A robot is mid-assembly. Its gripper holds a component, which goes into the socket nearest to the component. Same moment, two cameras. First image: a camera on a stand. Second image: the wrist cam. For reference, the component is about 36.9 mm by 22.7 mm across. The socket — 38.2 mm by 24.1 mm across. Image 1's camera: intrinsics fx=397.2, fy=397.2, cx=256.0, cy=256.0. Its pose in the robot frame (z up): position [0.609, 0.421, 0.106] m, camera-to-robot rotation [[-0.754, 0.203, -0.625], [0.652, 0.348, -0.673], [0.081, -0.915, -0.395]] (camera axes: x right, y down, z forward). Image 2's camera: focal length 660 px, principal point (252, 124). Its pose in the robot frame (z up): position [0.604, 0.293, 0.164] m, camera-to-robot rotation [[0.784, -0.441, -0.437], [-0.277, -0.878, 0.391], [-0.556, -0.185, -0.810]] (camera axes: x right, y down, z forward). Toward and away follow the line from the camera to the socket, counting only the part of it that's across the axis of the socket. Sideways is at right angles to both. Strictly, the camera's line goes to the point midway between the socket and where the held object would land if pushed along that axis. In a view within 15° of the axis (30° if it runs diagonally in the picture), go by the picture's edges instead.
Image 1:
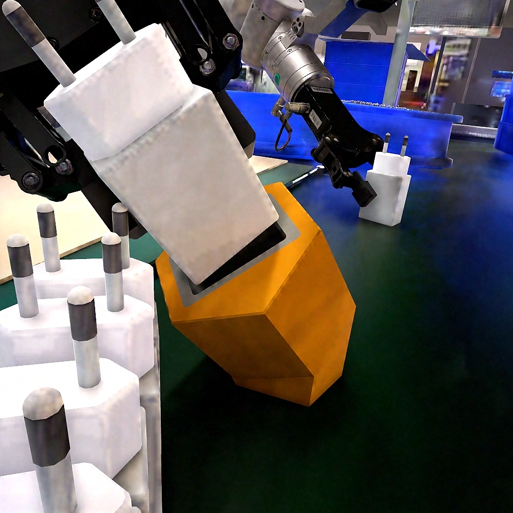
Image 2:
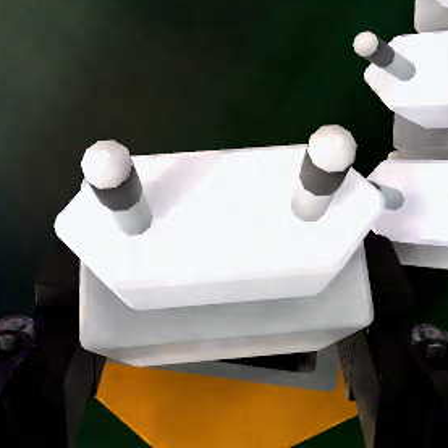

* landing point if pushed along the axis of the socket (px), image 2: (224, 301)
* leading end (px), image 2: (224, 298)
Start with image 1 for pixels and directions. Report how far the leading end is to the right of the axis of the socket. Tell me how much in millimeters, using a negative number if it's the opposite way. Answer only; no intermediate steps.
0.5
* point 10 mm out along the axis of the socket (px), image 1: (216, 228)
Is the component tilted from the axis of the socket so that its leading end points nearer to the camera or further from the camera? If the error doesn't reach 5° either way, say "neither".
neither
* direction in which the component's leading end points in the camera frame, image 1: [0.41, 0.62, 0.67]
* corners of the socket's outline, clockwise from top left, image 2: (145, 230), (324, 254), (315, 374), (122, 348)
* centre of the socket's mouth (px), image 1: (229, 246)
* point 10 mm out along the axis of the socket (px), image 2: (227, 290)
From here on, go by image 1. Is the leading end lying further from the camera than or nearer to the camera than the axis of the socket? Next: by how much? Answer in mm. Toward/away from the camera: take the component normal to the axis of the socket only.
0.5 mm further
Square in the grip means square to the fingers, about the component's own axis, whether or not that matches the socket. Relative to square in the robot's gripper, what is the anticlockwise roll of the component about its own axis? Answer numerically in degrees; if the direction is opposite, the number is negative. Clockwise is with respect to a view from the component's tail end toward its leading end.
6
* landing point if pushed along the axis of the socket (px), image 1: (230, 245)
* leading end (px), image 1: (225, 238)
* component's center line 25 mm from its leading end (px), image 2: (224, 277)
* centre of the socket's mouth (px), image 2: (227, 299)
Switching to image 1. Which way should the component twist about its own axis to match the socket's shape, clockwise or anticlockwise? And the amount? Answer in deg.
12° clockwise
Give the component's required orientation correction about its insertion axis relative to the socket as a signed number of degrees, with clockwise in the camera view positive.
12°
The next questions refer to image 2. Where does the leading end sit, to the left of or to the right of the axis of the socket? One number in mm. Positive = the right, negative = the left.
-0.5
